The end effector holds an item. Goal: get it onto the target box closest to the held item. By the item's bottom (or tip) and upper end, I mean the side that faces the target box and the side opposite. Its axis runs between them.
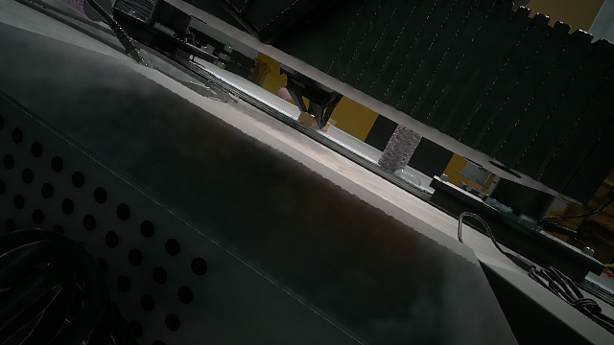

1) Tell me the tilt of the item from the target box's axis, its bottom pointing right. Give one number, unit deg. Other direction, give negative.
-1

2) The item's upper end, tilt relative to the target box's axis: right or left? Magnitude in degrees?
1° right

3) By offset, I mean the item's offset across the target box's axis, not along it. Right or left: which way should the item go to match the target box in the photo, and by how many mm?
Left, 8.7 mm

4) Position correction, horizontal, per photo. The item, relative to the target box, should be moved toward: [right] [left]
Left

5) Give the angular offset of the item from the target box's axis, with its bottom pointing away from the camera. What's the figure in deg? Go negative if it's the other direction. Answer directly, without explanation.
0

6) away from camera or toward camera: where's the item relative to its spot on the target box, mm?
away from camera, 10.5 mm

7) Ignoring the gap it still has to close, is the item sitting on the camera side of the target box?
No

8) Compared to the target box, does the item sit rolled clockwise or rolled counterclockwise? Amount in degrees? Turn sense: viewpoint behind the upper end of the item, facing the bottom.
1° counterclockwise

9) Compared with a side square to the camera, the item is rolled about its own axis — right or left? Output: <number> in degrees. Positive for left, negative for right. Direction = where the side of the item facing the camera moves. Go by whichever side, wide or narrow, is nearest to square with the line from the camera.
21
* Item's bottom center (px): (301, 71)
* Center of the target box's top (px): (233, 144)
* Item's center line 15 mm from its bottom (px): (325, 24)
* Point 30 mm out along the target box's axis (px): (279, 46)
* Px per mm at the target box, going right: 3.6
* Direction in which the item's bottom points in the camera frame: [-0.46, 0.87, 0.20]
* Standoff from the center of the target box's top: 27.3 mm
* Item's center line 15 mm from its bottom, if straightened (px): (324, 24)
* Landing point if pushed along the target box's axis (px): (263, 151)
